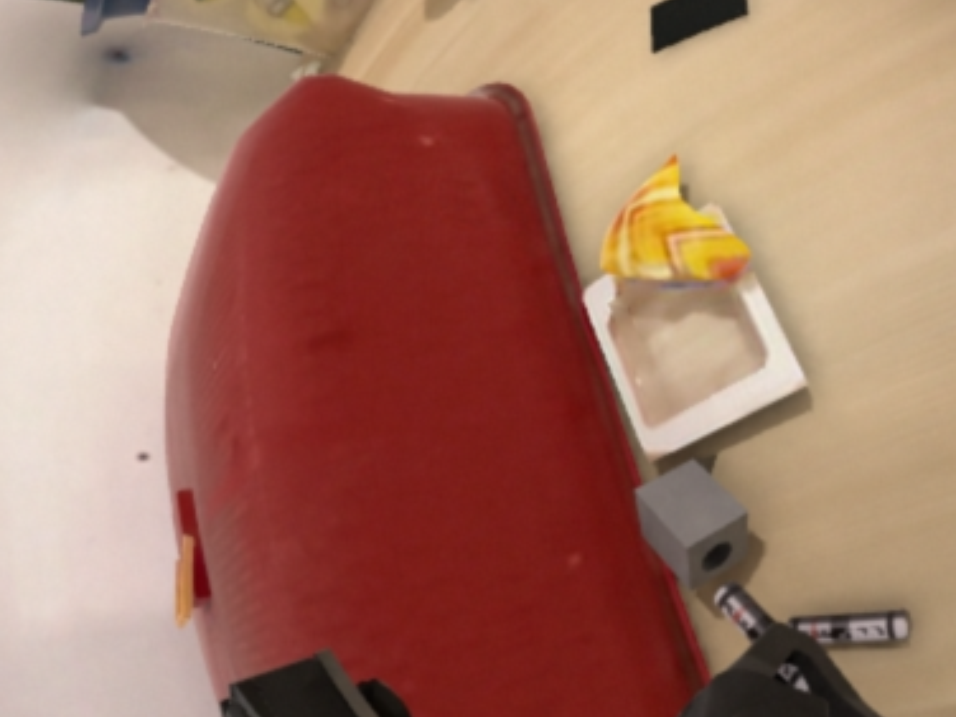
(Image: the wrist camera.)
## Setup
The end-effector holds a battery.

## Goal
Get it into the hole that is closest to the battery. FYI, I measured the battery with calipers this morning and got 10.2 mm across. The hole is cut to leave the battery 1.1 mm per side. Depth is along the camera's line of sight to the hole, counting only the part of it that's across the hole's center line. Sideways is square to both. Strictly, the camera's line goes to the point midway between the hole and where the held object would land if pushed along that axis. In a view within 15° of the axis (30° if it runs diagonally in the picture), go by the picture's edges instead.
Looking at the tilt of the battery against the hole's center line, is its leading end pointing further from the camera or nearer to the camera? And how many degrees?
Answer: 0°

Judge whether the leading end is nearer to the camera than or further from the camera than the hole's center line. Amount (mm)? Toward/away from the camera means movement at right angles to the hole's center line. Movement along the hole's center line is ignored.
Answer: 2.4 mm further

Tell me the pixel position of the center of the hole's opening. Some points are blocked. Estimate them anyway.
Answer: [717, 556]

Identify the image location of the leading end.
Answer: [723, 589]

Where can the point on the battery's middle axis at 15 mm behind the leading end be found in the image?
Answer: [752, 620]

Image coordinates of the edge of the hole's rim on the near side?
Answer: [710, 549]

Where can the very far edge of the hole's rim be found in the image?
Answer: [723, 563]

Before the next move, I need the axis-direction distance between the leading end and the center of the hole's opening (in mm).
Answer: 9.5

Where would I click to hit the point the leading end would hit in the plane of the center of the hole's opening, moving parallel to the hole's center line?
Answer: [706, 571]
